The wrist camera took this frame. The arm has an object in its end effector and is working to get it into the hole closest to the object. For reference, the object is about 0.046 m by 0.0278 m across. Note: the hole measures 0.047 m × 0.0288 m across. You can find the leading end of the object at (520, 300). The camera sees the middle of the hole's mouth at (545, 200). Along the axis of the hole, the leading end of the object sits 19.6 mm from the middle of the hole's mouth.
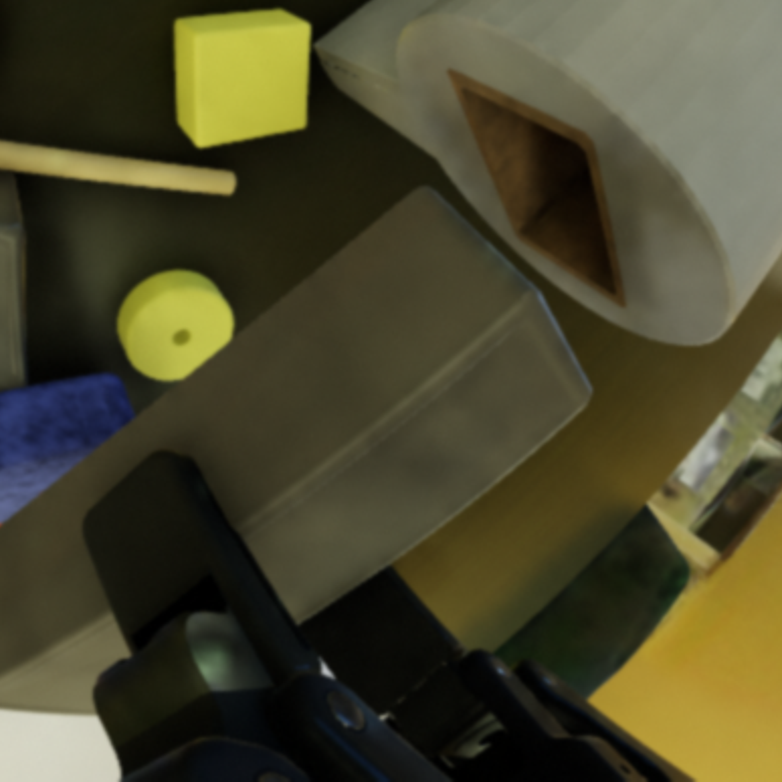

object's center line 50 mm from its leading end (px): (290, 486)
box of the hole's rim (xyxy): [458, 84, 617, 297]
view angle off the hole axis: 69.3°
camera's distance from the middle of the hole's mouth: 12.0 cm
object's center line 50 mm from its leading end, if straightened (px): (298, 511)
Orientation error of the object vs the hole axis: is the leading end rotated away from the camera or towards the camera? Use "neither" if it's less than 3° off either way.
towards
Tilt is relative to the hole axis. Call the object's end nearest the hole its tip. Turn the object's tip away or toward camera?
away
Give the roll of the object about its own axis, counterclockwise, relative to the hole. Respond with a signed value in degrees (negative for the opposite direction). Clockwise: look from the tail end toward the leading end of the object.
-0.2
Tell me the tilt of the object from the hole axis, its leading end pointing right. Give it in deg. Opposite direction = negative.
+4.4
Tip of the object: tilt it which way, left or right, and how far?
4.4° to the left
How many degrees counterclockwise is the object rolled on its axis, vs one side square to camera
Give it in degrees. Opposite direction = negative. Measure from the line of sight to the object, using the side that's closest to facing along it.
+29.7
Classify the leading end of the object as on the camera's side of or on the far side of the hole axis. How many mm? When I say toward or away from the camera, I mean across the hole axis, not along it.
camera's side, 10.1 mm
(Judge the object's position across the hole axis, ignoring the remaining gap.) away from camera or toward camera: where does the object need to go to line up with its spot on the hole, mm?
away from camera, 10.1 mm
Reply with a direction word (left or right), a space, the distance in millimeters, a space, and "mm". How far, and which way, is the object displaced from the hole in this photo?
right 9.1 mm
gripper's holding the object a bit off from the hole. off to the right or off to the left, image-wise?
to the right
